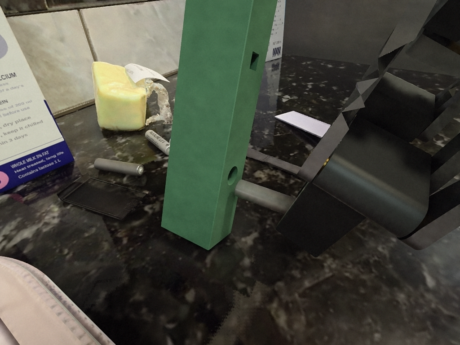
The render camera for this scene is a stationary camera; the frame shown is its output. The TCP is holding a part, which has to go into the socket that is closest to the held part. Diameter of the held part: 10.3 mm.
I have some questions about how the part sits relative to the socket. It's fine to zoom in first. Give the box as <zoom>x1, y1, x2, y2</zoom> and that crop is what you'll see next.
<zoom>180, 130, 290, 240</zoom>
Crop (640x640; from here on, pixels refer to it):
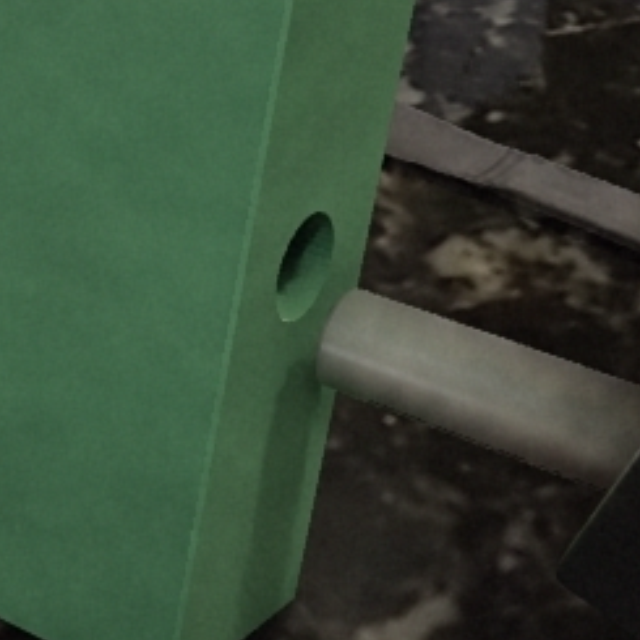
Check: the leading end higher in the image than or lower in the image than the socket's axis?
Lower
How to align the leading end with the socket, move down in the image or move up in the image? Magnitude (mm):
5.3 mm up
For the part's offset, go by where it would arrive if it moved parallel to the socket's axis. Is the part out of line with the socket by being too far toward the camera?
No
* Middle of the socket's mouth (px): [305, 267]
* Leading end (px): [335, 334]
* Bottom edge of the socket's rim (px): [286, 321]
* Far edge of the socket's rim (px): [326, 275]
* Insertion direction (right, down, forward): [-0.86, -0.29, 0.42]
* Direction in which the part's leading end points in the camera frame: [-0.86, -0.29, 0.42]
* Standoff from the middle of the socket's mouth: 3.2 mm
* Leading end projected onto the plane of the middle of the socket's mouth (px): [307, 324]
